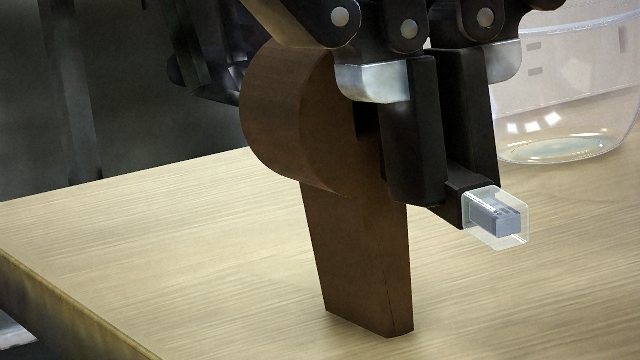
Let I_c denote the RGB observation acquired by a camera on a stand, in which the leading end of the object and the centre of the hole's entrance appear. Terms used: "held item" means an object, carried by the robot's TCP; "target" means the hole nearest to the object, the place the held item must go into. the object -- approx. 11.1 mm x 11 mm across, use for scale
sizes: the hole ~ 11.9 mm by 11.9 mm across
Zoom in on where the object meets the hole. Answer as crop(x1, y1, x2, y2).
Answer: crop(320, 30, 540, 250)
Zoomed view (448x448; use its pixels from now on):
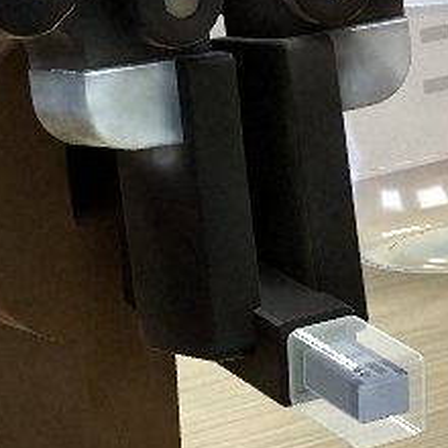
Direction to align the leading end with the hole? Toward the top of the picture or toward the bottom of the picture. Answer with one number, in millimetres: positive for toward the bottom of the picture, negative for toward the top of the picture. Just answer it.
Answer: -9
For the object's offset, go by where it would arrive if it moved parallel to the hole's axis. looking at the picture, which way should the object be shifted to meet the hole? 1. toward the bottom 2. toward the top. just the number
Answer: 2
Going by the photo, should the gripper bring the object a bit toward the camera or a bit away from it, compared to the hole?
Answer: A bit toward the camera, 7 mm.
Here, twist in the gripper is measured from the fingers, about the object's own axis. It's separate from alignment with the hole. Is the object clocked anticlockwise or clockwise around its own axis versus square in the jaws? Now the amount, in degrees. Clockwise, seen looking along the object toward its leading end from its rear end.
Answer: 2° anticlockwise
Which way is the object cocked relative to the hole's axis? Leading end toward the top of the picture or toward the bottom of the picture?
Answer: up
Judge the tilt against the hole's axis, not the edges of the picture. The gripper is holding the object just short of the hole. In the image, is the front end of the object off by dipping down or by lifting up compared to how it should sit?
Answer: up
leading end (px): (154, 255)
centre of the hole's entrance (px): (108, 175)
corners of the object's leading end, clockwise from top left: (115, 225), (188, 207), (193, 285), (120, 303)
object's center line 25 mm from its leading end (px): (245, 311)
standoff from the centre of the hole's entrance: 5 mm
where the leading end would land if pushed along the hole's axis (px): (135, 250)
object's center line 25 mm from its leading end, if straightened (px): (251, 280)
